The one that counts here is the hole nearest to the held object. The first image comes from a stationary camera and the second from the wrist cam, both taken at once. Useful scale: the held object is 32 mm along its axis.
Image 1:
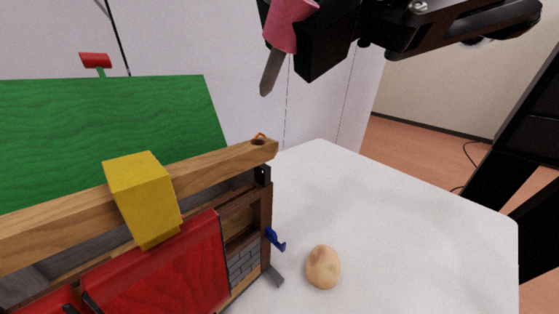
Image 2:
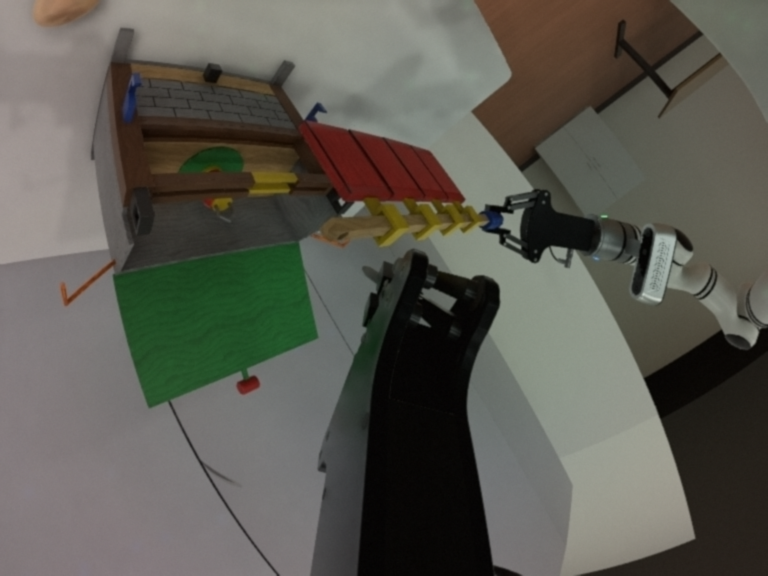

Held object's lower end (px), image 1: (262, 95)
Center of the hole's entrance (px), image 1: (257, 142)
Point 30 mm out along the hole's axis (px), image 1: (257, 67)
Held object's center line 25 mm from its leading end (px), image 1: (289, 23)
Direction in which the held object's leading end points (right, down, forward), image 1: [-0.38, 0.63, 0.68]
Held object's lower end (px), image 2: (362, 267)
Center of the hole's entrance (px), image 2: (343, 236)
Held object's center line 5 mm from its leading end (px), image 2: (370, 272)
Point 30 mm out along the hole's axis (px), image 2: (373, 285)
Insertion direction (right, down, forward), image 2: [-0.52, -0.84, 0.16]
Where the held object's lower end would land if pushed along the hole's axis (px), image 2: (343, 234)
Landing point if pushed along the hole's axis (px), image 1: (262, 142)

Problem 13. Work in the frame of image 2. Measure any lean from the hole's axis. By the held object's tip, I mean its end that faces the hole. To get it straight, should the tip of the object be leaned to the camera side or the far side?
Lean it 18° to the camera side.

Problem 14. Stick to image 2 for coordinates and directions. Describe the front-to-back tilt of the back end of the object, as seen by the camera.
Leaning toward the camera

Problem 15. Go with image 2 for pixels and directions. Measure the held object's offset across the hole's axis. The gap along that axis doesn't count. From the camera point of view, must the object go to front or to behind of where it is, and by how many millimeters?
To behind, 2 mm

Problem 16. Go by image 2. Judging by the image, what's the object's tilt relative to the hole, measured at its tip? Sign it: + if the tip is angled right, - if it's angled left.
-19°
